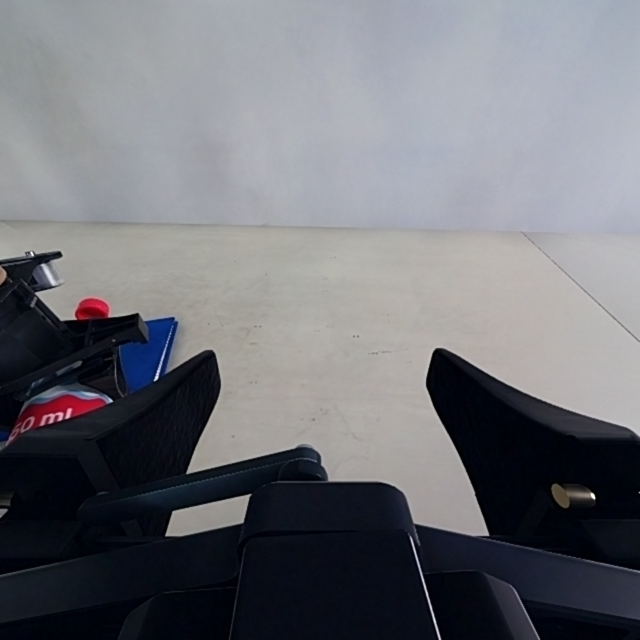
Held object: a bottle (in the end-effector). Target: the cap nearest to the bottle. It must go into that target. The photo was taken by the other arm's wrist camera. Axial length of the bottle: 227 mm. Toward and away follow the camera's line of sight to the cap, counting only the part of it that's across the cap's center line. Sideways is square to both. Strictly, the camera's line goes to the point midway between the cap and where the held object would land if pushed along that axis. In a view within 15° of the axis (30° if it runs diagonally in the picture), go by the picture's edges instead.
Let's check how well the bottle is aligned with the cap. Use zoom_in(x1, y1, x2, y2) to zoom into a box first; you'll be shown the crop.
zoom_in(50, 260, 150, 360)
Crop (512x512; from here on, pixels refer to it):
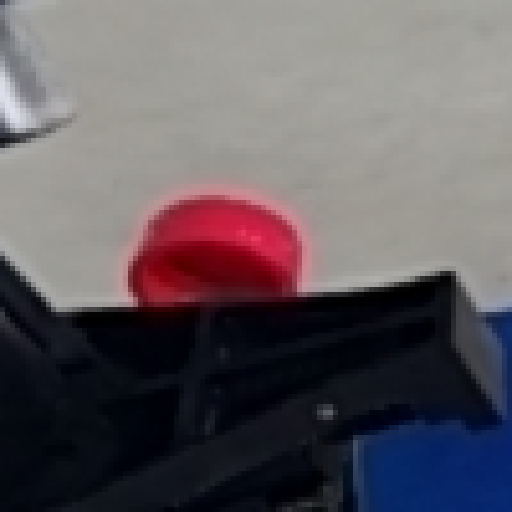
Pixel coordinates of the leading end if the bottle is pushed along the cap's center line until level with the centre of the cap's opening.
(242, 293)
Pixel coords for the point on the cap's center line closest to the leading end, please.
(203, 325)
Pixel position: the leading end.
(232, 330)
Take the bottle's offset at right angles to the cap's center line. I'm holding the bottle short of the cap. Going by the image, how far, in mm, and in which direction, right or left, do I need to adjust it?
5 mm, left
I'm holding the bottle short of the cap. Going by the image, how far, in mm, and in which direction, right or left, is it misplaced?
5 mm, right
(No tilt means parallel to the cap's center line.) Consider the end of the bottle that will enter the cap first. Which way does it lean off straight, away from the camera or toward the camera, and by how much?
Away from the camera, 7.7°
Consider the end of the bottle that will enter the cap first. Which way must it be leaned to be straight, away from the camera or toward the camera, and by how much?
Toward the camera, 7.7°
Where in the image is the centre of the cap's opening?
(214, 287)
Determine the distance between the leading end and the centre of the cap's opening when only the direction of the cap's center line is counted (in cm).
1.3
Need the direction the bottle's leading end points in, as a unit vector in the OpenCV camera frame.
[-0.42, -0.59, 0.69]
